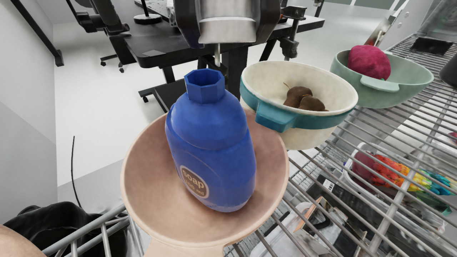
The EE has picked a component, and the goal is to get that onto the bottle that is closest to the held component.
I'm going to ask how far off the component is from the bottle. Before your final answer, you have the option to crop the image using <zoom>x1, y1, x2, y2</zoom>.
<zoom>150, 0, 290, 140</zoom>
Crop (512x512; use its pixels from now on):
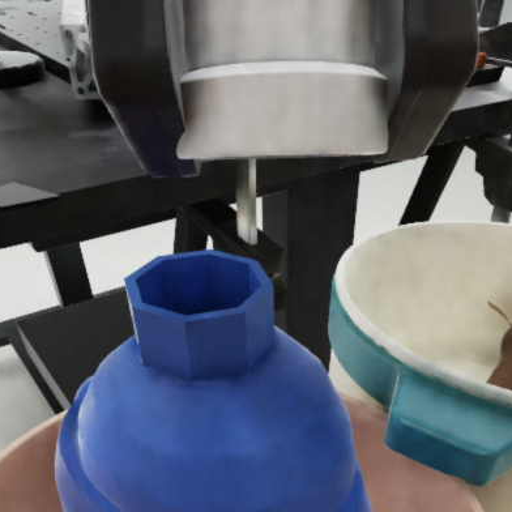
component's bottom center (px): [281, 156]
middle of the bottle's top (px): [198, 281]
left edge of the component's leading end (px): [176, 159]
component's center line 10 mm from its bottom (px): [279, 51]
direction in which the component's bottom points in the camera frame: [0.02, 0.88, 0.47]
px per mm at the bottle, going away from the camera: 3.7
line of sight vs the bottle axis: 62.8 degrees
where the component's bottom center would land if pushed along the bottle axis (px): [281, 270]
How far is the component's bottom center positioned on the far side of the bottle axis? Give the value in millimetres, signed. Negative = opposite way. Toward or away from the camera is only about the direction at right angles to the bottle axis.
2
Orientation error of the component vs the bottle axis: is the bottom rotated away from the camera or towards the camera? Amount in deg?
towards, 17.8 degrees
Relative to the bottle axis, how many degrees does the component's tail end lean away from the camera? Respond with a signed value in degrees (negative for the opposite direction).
17.8
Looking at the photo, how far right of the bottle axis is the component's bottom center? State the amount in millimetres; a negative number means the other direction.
11
